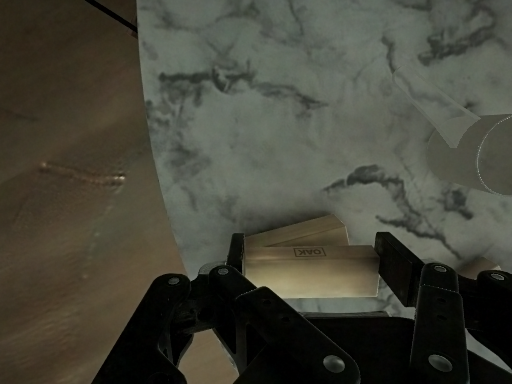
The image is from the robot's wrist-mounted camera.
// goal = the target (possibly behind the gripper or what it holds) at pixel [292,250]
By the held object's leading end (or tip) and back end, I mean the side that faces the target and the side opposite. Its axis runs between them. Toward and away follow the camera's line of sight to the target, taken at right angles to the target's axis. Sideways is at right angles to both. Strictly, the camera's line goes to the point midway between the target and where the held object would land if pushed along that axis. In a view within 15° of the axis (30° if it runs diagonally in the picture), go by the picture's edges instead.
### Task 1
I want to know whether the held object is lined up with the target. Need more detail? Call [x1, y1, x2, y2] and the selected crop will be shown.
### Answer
[160, 120, 400, 360]
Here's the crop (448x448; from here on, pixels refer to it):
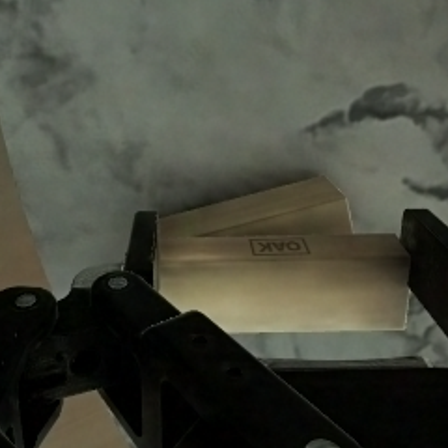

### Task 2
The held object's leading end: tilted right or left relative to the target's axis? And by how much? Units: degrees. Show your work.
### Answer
Leading end at (273, 270)
10 mm back along its center line: (279, 288)
If it were straight, that would be at (280, 285)
The difference has a component of 2.7 px left
At about 3.34 px/mm, that's 2.7 / 3.34 = 0.8 mm
Its back end leans asin(0.8 / 10) = 5° that way, so its leading end points right
Final answer: right, 5 deg

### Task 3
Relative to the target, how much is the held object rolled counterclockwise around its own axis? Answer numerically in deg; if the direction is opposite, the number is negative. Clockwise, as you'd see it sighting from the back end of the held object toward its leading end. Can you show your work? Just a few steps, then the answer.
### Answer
Across its leading end, its midline runs from (154, 272) to (391, 268)
Matched to the target, that would run from (158, 295) to (391, 243)
So it's rolled about 13° clockwise
Final answer: -13

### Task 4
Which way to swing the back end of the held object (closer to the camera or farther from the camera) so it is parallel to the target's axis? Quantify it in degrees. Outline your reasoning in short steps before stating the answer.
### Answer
If it were straight, the held object would be seen about 30° from end-on
It's seen about 33° from end-on
Its back end leans 33 - 30 = 3° farther from the camera, so its leading end points closer to the camera
Final answer: closer, 3 deg

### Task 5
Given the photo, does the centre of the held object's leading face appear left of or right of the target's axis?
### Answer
right

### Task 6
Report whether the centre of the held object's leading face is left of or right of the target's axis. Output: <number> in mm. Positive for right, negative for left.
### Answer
+4.6

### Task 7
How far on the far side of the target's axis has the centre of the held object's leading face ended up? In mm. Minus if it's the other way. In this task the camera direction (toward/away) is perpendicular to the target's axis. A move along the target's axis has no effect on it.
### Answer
+4.6

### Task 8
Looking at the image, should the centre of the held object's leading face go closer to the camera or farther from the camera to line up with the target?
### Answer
closer

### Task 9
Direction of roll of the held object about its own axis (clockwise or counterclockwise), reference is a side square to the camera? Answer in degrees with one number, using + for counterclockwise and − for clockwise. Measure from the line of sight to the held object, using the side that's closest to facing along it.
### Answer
-17

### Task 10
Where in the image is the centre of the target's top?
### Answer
(246, 244)

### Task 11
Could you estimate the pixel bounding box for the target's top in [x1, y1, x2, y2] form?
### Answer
[135, 196, 355, 290]

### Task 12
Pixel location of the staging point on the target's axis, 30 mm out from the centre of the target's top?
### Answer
(264, 287)

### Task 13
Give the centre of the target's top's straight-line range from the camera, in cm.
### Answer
19.2 cm

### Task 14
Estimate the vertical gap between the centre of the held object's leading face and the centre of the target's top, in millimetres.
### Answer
14.9 mm

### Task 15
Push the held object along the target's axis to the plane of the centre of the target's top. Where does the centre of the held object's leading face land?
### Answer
(263, 249)

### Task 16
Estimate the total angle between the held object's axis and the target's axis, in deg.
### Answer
6 deg
